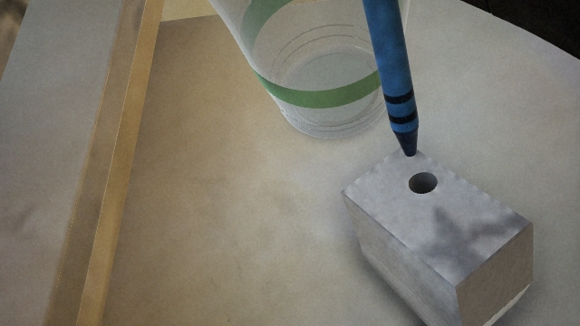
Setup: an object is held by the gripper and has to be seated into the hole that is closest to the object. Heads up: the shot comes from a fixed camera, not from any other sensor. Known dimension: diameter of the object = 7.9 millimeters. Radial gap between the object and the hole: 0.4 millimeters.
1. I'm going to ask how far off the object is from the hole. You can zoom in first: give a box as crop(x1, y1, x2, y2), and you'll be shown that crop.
crop(340, 50, 490, 200)
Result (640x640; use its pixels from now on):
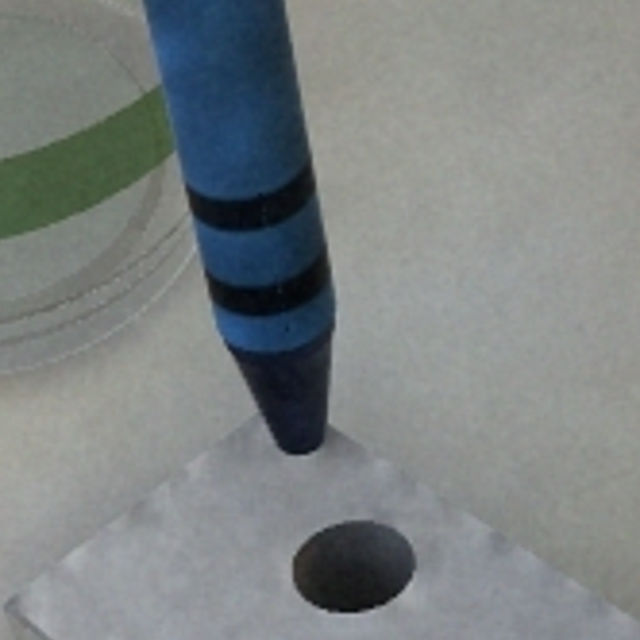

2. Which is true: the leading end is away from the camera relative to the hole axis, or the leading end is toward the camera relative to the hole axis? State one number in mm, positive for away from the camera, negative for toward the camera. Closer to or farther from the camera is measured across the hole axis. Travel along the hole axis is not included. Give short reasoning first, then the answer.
Leading end at (301, 440), hole at (352, 566)
Gap along the axis ≈ 11.6 mm
Pushed straight in, it lands at (326, 550)
Its miss has a component of 20.6 px away from the camera
Scale that way ≈ 10.29 px/mm
Offset = 20.6 / 10.29 = 2.0 mm
Final answer: 2.0

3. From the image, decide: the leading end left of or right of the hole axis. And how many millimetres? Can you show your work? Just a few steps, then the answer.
Leading end at (301, 440), hole at (352, 566)
Gap along the axis ≈ 11.6 mm
Pushed straight in, it lands at (326, 550)
Its miss has a component of 22.5 px left
Scale that way ≈ 14.15 px/mm
Offset = 22.5 / 14.15 = 1.6 mm
Final answer: Left, 1.6 mm

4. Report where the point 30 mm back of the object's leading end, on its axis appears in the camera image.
(233, 99)

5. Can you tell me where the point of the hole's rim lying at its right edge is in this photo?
(414, 554)

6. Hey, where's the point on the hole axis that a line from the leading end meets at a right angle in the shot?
(329, 456)

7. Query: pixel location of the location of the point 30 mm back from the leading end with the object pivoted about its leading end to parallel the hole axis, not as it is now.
(224, 98)

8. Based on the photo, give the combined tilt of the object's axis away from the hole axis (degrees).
1°
